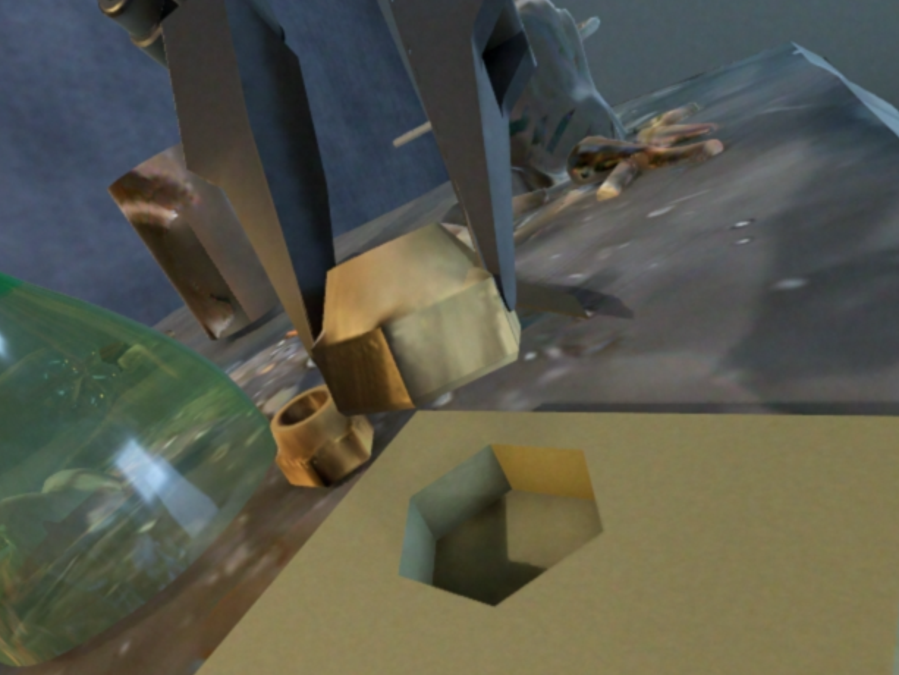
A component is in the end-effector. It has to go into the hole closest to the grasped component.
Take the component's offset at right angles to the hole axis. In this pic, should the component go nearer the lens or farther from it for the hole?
Nearer
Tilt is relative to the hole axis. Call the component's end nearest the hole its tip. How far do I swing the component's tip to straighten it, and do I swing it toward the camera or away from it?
14°, away from the camera
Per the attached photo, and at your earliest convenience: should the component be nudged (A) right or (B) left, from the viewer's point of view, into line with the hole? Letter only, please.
B
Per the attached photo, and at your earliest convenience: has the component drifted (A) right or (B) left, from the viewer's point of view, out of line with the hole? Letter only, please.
A
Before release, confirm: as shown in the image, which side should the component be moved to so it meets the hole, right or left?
Left
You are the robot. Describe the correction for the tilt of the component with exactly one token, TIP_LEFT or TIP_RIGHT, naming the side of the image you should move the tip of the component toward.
TIP_RIGHT
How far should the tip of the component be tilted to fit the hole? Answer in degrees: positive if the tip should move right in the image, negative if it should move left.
+5°
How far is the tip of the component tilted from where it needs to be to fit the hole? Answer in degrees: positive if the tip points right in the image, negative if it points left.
-5°
